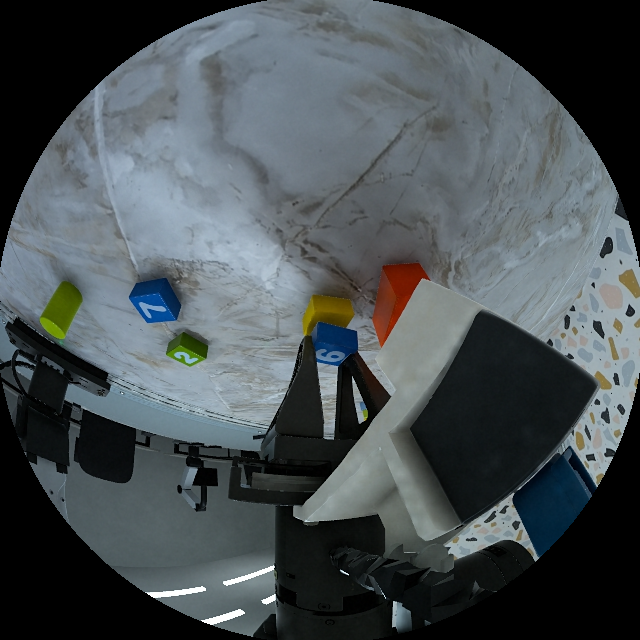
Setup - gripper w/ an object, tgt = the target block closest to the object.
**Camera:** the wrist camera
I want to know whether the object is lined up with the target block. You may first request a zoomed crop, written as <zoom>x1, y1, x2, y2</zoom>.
<zoom>280, 270, 390, 380</zoom>
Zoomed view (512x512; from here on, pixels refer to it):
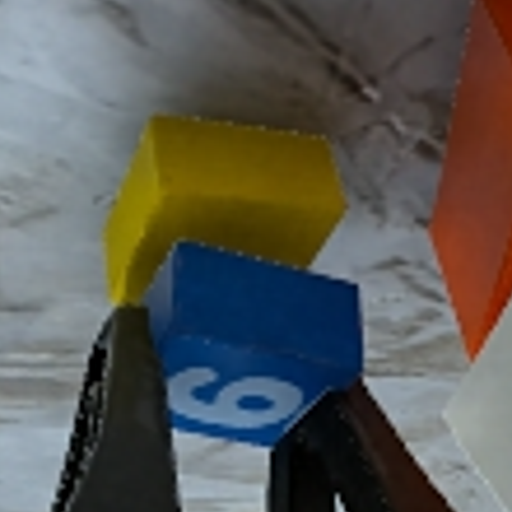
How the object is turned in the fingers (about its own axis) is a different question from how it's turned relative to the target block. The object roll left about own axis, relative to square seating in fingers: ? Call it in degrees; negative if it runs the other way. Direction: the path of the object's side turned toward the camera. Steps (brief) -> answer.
Across its leading end, its midline runs from [145, 287] to [319, 328]
Square in the fingers, that would run from [144, 287] to [320, 327]
So it's rolled about 1° right
So: -1
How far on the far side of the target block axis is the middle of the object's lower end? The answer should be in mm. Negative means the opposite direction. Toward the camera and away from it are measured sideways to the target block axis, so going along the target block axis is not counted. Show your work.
Leading end at [234, 308], target block at [225, 260]
Gap along the axis ≈ 6.4 mm
Pushed straight on, it lands at [228, 273]
Its miss has a component of 12.4 px away from the camera
Scale that way ≈ 3.82 px/mm
Offset = 12.4 / 3.82 = 3.2 mm
So: +3.2
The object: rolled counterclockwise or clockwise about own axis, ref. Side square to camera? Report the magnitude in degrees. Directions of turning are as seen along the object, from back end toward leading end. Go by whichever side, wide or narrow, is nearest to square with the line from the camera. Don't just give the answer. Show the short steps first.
Across its leading end, its midline runs from [145, 287] to [319, 328]
Square to the camera, that would run from [140, 306] to [329, 309]
So it's rolled about 22° clockwise
So: clockwise, 22°
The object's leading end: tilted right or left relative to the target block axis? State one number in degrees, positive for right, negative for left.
+10
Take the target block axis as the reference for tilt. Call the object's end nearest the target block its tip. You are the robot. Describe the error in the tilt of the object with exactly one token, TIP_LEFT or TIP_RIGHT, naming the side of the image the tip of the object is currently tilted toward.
TIP_RIGHT
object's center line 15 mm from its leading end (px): [233, 398]
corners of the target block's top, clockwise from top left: [161, 189], [351, 211], [277, 319], [107, 307]
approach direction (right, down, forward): [-0.13, -0.79, 0.60]
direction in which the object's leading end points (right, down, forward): [0.04, -0.80, 0.60]
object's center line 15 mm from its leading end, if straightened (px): [251, 397]
